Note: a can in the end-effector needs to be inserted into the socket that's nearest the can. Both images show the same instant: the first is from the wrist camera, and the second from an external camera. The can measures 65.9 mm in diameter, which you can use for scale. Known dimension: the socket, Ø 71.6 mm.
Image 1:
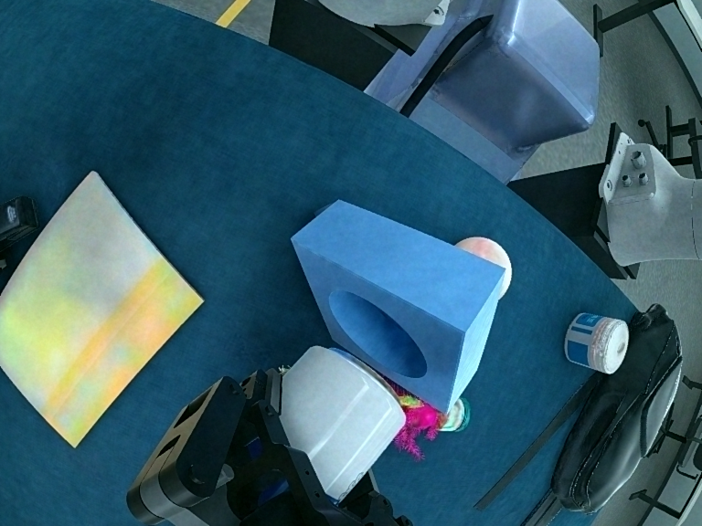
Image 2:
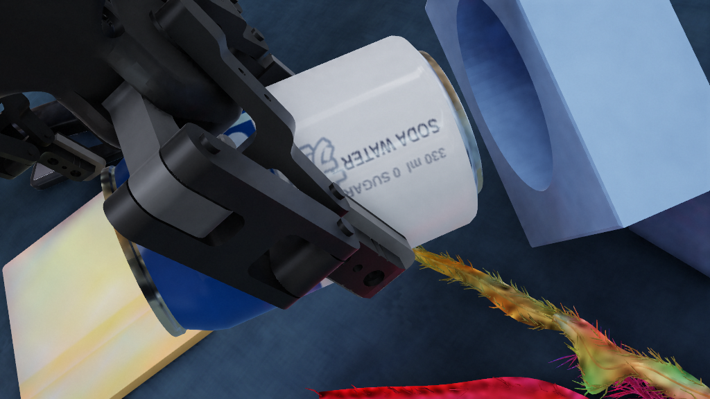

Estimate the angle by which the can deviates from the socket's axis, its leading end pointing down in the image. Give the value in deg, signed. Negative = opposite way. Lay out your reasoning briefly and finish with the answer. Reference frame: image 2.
Leading end at (449, 121)
50 mm back along its center line: (308, 181)
If it were straight, that would be at (308, 180)
The difference has a component of 1.0 px down in the image
At about 3.1 px/mm, that's 1.0 / 3.1 = 0.3 mm
Its rear end leans asin(0.3 / 50) = 0° that way
Final answer: 0

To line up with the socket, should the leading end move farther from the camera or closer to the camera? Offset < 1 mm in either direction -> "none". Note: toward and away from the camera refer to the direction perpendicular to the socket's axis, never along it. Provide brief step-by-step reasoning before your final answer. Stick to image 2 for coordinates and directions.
Image 2: leading end at (449, 121), socket at (501, 94)
Image 1: leading end at (364, 377), socket at (375, 337)
Let g be the gap along the axis, d the offset away from image 2's camera, and s the offset downward in image 2
s ≈ 1.8 mm
In image 2 it looks 18.8 mm out along the axis: 0.96 g + 0.27 d = 18.8
In image 1 it looks 10.4 mm across the axis (right is positive): -0.96 d + 0.29 s = 10.4
Solving: g = 22.5 mm, d = -10.3 mm
Final answer: farther

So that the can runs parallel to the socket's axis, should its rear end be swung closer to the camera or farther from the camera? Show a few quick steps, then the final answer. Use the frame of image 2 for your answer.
If it were straight, the can would be seen about 78° from end-on
It's seen about 76° from end-on
Its rear end leans 78 - 76 = 2° closer to the camera, so its leading end points farther from the camera
Final answer: farther
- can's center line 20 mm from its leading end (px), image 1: (341, 405)
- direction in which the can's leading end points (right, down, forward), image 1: [0.63, -0.64, 0.44]
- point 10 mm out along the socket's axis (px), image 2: (474, 105)
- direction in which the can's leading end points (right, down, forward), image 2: [0.91, -0.39, 0.10]
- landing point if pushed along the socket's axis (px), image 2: (511, 96)
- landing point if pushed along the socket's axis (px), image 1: (389, 348)

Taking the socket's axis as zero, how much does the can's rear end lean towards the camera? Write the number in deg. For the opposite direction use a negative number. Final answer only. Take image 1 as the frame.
0
